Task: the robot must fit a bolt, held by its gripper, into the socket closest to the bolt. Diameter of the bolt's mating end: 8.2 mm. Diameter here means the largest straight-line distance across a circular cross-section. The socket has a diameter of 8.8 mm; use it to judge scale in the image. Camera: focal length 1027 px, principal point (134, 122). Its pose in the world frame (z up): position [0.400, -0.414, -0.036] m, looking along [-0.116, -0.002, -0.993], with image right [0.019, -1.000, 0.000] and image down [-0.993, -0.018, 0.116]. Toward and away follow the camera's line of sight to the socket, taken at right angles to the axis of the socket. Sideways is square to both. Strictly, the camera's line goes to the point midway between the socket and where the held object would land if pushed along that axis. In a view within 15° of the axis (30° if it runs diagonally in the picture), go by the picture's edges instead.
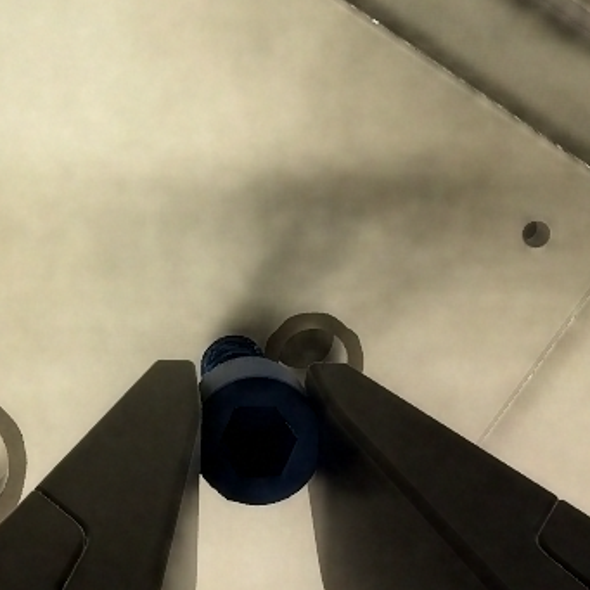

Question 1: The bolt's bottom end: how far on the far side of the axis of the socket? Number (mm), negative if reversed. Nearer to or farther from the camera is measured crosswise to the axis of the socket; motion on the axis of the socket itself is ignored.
-4.0
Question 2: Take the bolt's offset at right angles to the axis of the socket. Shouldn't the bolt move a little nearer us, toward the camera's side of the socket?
No
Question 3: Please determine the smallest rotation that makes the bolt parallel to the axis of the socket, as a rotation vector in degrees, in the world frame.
[1, -6, 0]
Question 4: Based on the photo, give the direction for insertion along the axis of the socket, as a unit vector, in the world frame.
[0.00, 0.00, -1.00]
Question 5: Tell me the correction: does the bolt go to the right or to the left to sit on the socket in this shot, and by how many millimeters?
To the right, 9.6 millimeters
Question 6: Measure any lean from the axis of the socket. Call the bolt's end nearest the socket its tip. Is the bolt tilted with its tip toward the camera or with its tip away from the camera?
It's tilted 5° with its tip away from the camera.
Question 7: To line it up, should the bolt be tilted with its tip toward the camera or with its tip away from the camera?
Tilt it 5° with its tip toward the camera.
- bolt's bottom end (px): (233, 366)
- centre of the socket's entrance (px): (313, 362)
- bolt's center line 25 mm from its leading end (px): (254, 430)
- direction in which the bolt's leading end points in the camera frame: [0.01, -0.02, 1.00]
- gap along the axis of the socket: 2.3 mm
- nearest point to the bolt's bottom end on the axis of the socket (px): (316, 368)
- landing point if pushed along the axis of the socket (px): (231, 360)
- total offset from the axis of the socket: 10.4 mm
